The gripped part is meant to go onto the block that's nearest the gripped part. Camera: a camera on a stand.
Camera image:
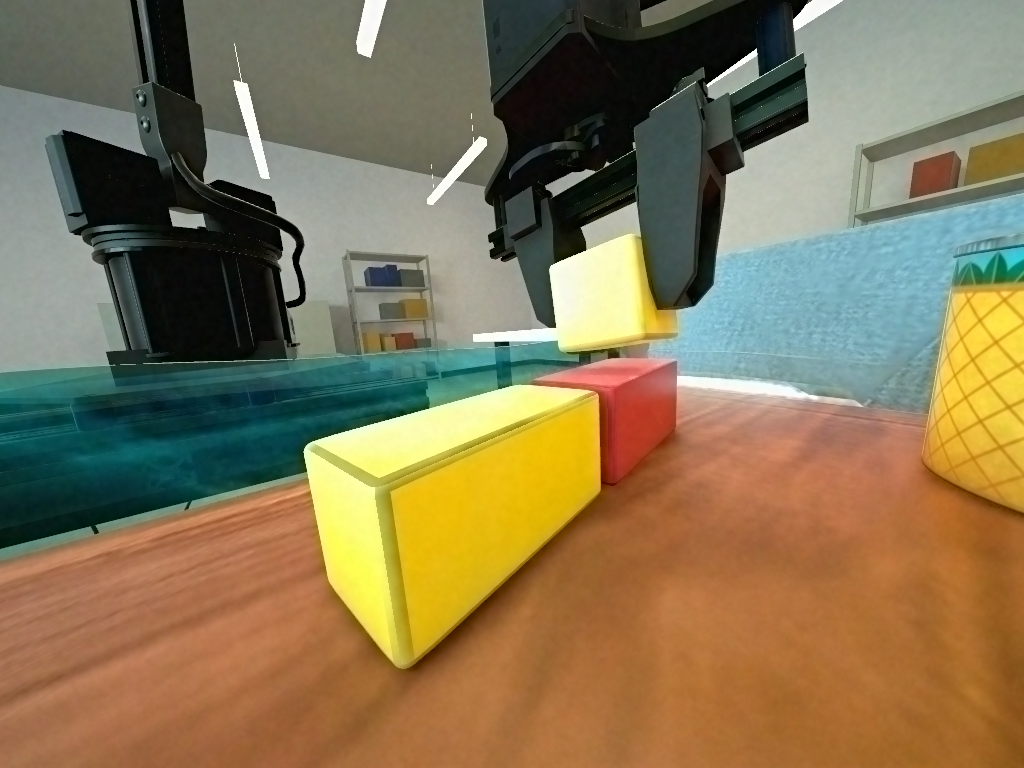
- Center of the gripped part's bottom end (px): [618, 345]
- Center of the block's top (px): [611, 368]
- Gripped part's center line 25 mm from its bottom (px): [610, 270]
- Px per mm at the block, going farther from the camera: 0.4
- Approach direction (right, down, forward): [0.07, 0.98, 0.17]
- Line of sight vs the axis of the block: 82°
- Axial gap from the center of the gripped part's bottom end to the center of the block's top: 8.5 mm
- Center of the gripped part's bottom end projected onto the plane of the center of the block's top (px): [619, 370]
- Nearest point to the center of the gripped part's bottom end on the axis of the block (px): [611, 344]
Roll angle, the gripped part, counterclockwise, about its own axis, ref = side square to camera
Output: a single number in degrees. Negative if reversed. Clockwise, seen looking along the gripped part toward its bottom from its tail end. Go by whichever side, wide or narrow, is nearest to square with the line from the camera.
-26
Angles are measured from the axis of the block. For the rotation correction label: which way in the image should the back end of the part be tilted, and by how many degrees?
Right, 5°
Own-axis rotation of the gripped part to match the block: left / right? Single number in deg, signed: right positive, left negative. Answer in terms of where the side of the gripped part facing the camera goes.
3
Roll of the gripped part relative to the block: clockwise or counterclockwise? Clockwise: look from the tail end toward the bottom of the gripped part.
Clockwise
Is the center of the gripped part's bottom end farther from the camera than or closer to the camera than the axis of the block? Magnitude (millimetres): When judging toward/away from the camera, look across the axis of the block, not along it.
Can't tell exactly from this view: somewhere between 14.0 mm closer and 3.0 mm closer. I'd look again from closer, or from another side.
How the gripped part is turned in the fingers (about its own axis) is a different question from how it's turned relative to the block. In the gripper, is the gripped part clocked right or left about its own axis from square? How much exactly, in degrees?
Left, 1°
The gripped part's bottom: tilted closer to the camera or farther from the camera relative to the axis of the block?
Closer
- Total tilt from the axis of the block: 8°
